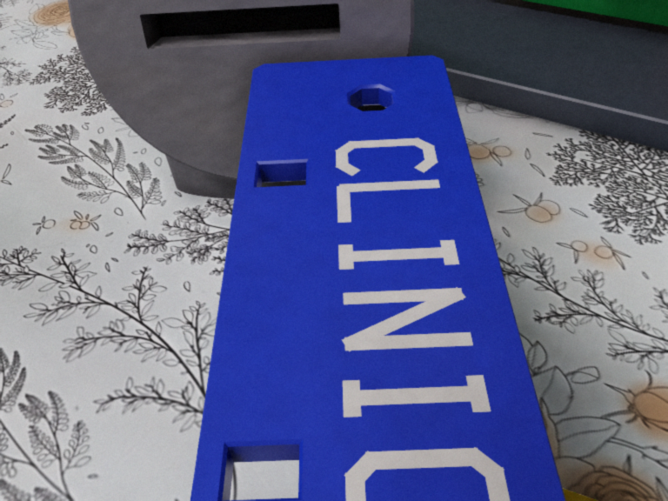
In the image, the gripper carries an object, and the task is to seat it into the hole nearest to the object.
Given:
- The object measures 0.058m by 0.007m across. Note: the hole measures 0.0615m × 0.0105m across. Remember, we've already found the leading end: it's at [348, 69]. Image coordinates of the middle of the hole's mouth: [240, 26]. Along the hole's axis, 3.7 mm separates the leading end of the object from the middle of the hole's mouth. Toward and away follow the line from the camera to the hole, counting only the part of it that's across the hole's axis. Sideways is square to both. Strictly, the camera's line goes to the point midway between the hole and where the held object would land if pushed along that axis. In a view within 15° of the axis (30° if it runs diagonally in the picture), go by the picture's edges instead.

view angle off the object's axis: 29.6°
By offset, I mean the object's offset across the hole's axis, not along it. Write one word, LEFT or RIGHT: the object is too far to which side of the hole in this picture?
RIGHT
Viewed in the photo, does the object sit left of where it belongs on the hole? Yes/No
No
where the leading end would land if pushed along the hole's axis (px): [348, 65]
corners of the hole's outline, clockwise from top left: [139, 14], [338, 3], [340, 39], [147, 49]
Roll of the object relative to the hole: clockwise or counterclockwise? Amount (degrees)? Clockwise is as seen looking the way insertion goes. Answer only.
clockwise, 1.2°
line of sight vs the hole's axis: 17.7°
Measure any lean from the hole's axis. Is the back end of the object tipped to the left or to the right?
right
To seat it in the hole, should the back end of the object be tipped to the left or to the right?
left
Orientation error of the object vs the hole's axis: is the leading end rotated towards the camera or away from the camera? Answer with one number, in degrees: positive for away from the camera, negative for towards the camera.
-9.8
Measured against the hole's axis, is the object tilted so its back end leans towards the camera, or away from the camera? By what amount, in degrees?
away, 9.8°
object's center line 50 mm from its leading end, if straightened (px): [340, 132]
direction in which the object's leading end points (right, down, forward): [-0.02, -0.72, 0.70]
